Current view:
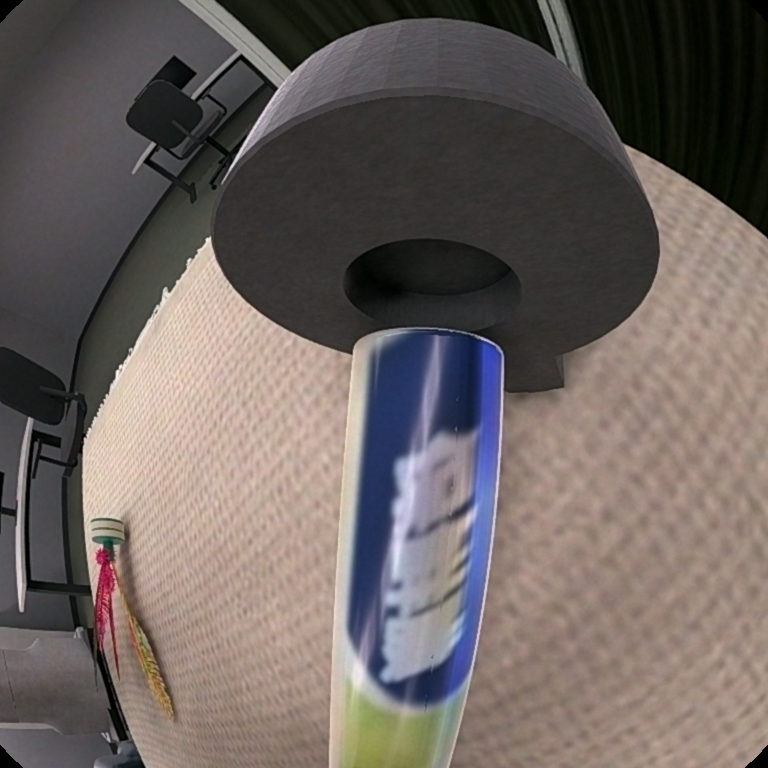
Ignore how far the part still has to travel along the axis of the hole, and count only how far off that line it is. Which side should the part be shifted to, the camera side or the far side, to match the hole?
The camera side, 18 mm.
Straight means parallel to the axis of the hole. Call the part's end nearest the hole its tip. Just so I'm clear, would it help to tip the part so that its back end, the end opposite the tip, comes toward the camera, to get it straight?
Yes
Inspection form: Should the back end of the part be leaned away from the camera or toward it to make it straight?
The back end should be leaned 7° toward the camera.
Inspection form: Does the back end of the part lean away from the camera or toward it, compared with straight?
The back end leans 7° away from the camera.
